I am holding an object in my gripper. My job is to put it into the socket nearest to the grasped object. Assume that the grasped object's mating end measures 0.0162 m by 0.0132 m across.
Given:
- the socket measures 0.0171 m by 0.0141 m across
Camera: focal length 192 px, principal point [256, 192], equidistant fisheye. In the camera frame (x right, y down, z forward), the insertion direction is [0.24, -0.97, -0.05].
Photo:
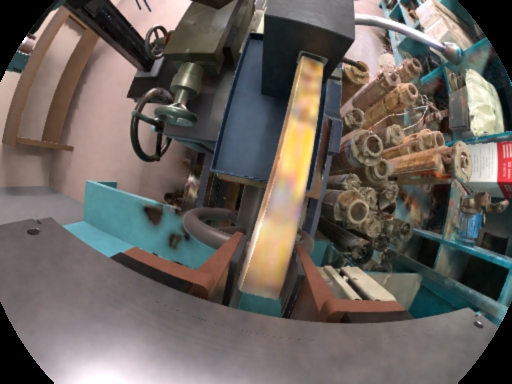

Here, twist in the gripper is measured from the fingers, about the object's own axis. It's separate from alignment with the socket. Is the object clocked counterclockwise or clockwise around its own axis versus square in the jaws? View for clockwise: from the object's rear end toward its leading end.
Clockwise
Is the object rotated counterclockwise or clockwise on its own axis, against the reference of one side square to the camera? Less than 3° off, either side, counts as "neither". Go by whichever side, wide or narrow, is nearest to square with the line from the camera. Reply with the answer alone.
Clockwise
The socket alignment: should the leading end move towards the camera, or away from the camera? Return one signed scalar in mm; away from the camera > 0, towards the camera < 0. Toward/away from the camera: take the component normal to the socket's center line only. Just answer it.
0.3
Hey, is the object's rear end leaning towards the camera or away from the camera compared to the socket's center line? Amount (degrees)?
8° towards
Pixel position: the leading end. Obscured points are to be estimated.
[310, 64]
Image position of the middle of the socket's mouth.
[311, 61]
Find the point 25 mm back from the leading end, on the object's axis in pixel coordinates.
[305, 90]
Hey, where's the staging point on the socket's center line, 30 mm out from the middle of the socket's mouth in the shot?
[305, 95]
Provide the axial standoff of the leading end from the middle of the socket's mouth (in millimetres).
3.4
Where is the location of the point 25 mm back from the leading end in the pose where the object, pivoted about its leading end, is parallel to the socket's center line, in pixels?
[304, 93]
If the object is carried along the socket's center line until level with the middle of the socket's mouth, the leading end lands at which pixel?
[310, 60]
